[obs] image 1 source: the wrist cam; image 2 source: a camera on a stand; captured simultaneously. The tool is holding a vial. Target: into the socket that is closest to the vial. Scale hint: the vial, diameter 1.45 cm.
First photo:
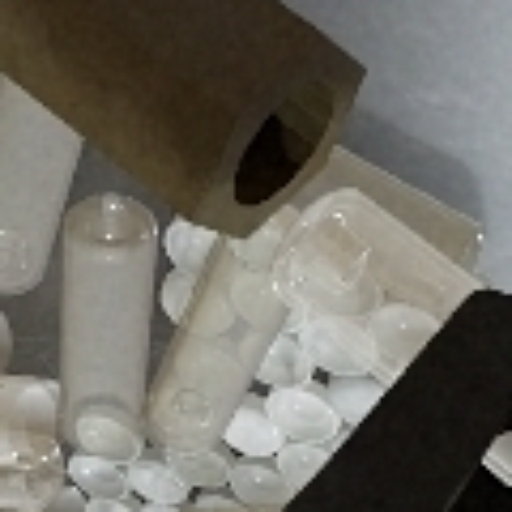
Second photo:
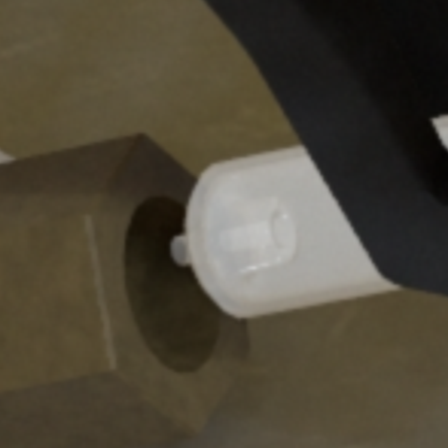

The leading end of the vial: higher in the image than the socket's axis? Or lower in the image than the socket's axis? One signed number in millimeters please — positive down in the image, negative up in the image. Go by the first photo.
6.4
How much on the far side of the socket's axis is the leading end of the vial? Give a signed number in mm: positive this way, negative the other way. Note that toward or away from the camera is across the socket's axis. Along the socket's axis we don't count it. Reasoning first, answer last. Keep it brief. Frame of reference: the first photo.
The first photo: leading end at (277, 212), socket at (285, 145)
The second photo: leading end at (179, 250), socket at (172, 284)
Let g be the gap along the axis, d the offset away from the first photo's camera, and s the offset downward in the first photo
s ≈ 6.4 mm
In the first photo it looks 3.7 mm out along the axis: 0.92 g + 0.39 d - 0.01 s = 3.7
In the second photo it looks -2.9 mm across the axis (down is positive): 0.99 d - 0.13 s = -2.9
Solving: g = 5.0 mm, d = -2.1 mm
=> -2.1
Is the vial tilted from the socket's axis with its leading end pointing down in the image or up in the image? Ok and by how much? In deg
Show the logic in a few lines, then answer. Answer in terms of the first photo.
Leading end at (277, 212)
20 mm back along its center line: (417, 322)
If it were straight, that would be at (418, 321)
The difference has a component of 1.1 px down in the image
At about 9.58 px/mm, that's 1.1 / 9.58 = 0.1 mm
Its back end leans asin(0.1 / 20) = 0° that way
=> 0 degrees
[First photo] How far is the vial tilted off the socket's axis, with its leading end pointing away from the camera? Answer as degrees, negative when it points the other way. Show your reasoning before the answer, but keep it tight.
If it were straight, the vial would be seen about 69° from end-on
It's seen about 69° from end-on
Its back end leans 69 - 69 = 0°
=> 0
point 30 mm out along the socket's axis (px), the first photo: (496, 304)
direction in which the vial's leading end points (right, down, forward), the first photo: [-0.75, -0.58, 0.31]
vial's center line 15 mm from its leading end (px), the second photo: (320, 223)
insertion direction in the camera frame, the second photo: [-0.87, 0.20, 0.45]
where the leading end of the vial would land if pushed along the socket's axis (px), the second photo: (133, 260)
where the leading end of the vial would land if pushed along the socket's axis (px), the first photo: (244, 186)
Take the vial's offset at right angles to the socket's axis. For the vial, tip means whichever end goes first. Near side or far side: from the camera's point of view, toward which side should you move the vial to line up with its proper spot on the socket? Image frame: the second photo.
Far side
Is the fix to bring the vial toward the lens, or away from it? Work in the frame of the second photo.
Away from the lens, 6.1 mm.
